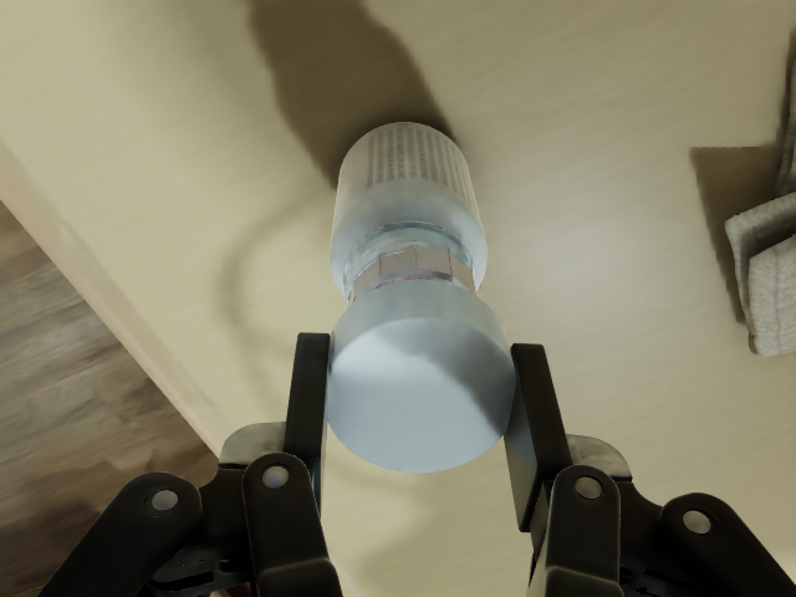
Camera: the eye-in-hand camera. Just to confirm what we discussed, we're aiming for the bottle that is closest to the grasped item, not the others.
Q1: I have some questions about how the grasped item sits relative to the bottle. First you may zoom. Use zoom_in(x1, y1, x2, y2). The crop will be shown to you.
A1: zoom_in(220, 90, 600, 470)
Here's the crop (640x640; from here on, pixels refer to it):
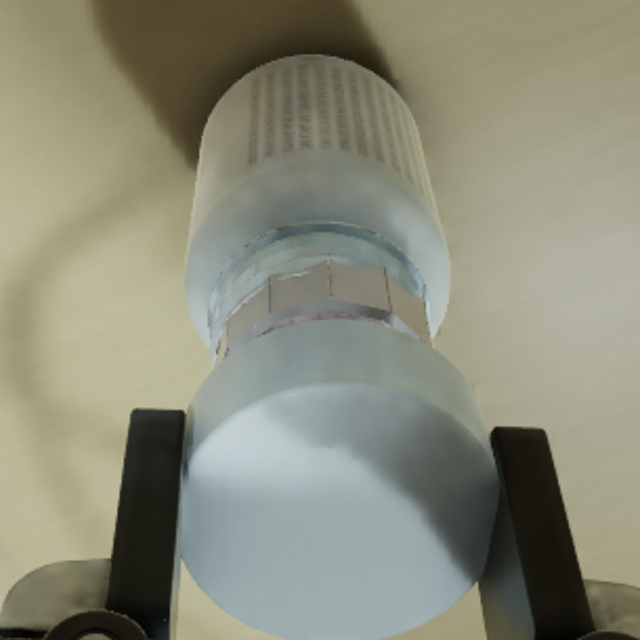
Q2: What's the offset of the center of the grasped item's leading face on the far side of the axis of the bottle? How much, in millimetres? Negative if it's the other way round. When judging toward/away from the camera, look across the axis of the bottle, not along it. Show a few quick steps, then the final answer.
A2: Leading end at [333, 452], bottle at [328, 397]
Gap along the axis ≈ 26.0 mm
Pushed straight on, it lands at [326, 353]
Its miss has a component of 44.4 px to the near side
Scale that way ≈ 5.01 px/mm
Offset = 44.4 / 5.01 = 8.9 mm
So: -8.9
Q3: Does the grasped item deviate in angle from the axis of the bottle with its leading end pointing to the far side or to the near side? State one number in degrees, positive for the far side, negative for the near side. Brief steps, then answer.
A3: Leading end at [333, 452]
10 mm back along its center line: [336, 494]
If it were straight, that would be at [336, 497]
The difference has a component of 3.1 px to the near side
At about 5.58 px/mm, that's 3.1 / 5.58 = 0.6 mm
Its back end leans asin(0.6 / 10) = 3° that way, so its leading end points to the far side
So: 3
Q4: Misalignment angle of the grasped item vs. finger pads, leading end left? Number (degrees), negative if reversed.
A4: 0
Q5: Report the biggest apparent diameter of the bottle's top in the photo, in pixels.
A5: 231
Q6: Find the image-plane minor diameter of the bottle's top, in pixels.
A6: 185
